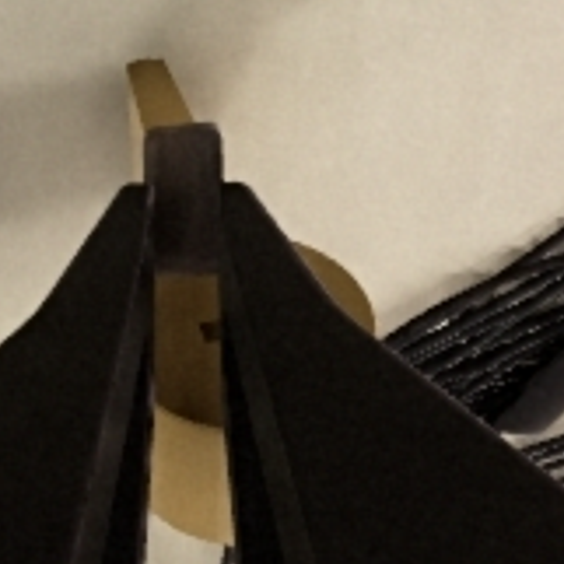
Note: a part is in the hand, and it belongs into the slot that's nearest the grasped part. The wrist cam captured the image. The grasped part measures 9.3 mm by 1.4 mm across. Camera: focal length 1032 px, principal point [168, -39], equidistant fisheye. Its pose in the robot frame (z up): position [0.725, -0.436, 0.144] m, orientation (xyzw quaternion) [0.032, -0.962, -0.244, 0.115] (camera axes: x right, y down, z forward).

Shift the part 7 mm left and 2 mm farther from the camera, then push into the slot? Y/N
No. That move goes the wrong way. Tilt the part's tail end 7 degrees closer to the camera, pivoting on its leading end. Twist it 12 degrees counterclockwise, as seen from its tail end. Move the part 7 mm right and 2 mm farther from the camera. Then guide it straight in.
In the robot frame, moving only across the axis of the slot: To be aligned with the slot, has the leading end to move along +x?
no
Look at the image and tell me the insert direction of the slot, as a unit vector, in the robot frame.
[-0.15, 0.99, 0.00]
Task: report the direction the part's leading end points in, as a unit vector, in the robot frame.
[-0.14, 0.98, 0.12]
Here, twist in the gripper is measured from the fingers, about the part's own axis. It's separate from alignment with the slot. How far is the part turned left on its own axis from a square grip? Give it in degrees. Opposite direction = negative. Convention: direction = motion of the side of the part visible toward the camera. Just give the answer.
-1
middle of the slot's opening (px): [245, 324]
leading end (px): [186, 272]
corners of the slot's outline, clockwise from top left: [198, 323], [283, 305], [291, 324], [205, 343]
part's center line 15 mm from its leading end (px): [181, 167]
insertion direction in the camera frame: [0.03, 0.87, 0.49]
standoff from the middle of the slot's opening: 12 mm
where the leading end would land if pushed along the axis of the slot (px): [187, 339]
